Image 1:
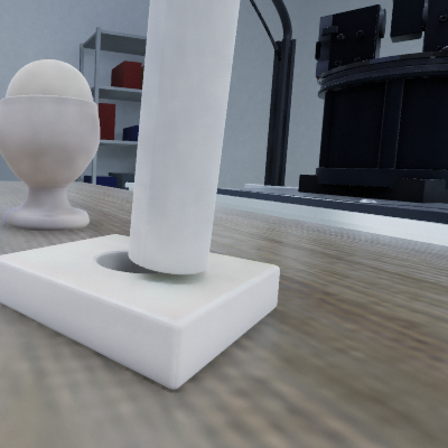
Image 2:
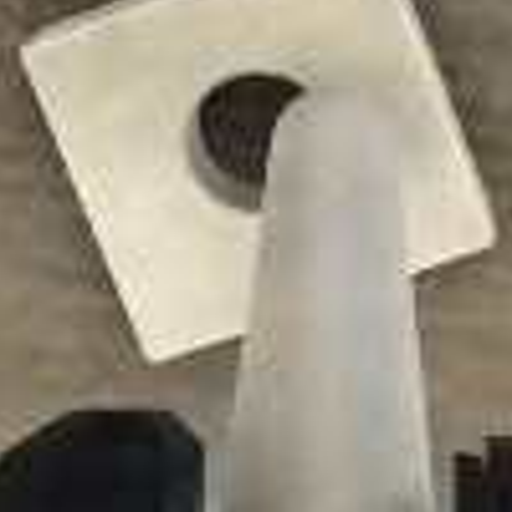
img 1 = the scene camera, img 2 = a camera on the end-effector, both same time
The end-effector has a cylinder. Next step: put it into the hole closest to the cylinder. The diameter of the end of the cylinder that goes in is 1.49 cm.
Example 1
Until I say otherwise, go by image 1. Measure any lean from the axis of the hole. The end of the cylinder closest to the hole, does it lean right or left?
It leans left.
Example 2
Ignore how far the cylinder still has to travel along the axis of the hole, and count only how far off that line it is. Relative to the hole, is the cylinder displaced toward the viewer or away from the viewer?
Toward the viewer
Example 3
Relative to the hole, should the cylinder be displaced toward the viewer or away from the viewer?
Away from the viewer
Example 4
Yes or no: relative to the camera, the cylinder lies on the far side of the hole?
No
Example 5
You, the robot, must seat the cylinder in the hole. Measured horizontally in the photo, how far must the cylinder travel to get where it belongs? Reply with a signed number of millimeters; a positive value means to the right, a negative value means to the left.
-6.0 mm
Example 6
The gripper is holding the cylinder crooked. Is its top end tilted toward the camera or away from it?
toward
